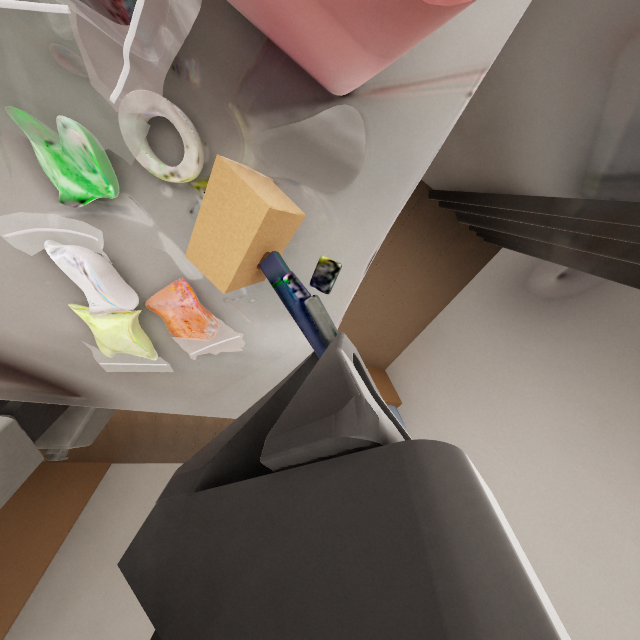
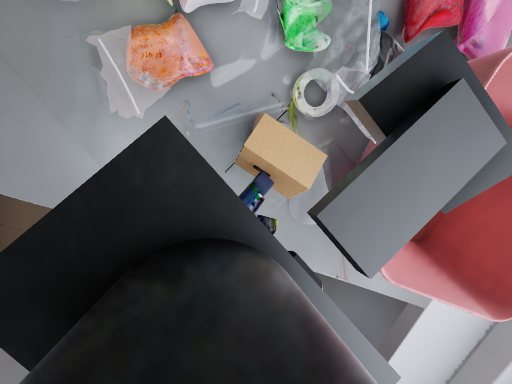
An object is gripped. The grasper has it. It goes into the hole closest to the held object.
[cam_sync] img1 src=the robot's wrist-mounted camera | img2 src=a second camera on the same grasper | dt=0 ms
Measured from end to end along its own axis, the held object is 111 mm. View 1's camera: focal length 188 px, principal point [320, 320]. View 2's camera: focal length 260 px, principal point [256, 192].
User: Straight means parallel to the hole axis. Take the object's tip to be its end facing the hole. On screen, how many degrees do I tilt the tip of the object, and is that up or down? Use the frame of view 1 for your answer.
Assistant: 13.3°, down
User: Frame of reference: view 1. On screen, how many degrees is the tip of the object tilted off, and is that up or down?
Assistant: 13.3°, up
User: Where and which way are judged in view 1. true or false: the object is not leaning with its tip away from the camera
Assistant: false
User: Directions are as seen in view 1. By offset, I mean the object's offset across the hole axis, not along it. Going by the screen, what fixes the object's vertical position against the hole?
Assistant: Bring it lower
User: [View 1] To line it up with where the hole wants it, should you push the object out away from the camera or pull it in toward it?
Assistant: Push out
